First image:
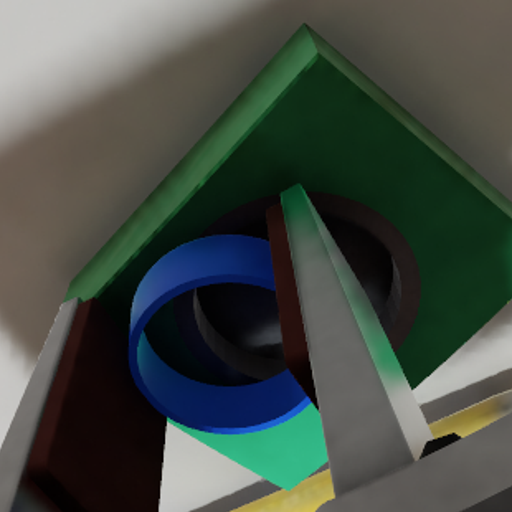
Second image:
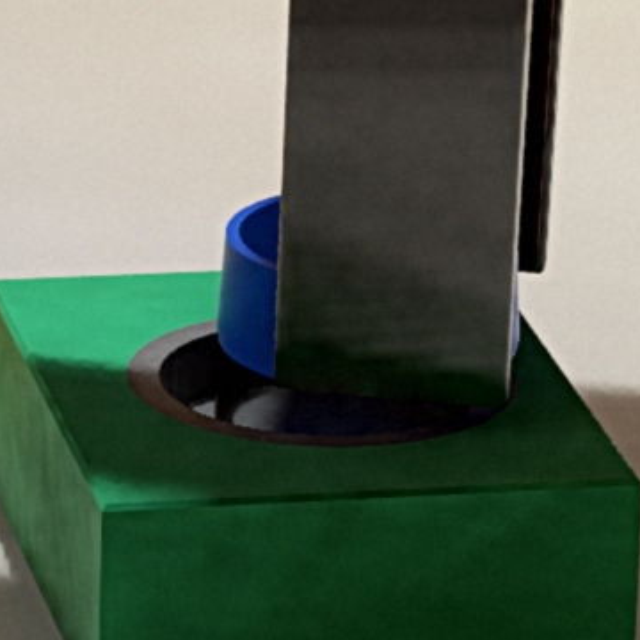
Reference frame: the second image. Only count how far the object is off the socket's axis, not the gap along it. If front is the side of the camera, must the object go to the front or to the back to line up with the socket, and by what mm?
To the front, 10.8 mm.

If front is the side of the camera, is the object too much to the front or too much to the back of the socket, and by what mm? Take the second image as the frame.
Too much to the back, 10.8 mm.

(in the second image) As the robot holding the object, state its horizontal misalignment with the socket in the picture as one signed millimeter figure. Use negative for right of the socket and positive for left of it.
-4.8 mm
